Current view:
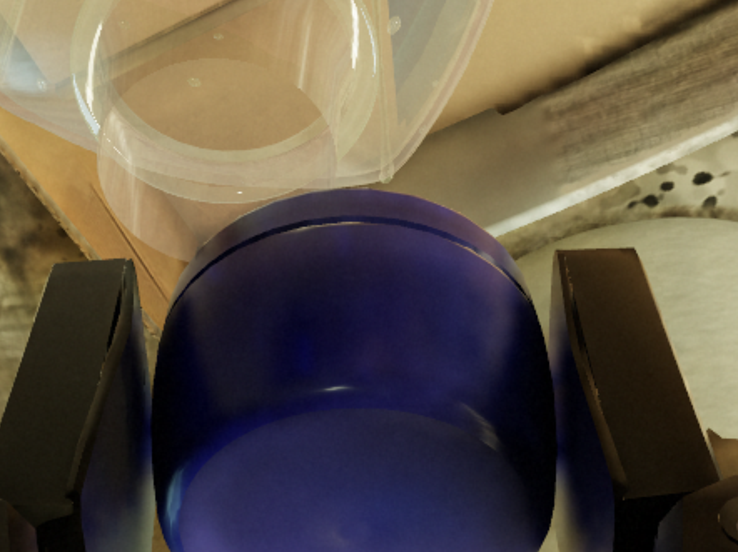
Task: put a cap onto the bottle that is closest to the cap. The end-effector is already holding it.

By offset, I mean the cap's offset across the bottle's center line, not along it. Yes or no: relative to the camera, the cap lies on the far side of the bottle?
No
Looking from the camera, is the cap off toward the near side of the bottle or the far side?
Near side
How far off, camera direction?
1.0 mm too close to the camera.
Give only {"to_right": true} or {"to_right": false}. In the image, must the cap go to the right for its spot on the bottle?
{"to_right": false}
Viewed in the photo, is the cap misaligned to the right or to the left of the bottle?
Right
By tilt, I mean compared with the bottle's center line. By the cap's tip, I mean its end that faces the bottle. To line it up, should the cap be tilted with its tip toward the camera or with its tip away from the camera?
Tilt it 6° with its tip away from the camera.
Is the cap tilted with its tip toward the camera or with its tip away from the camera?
It's tilted 6° with its tip toward the camera.
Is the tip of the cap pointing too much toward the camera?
Yes
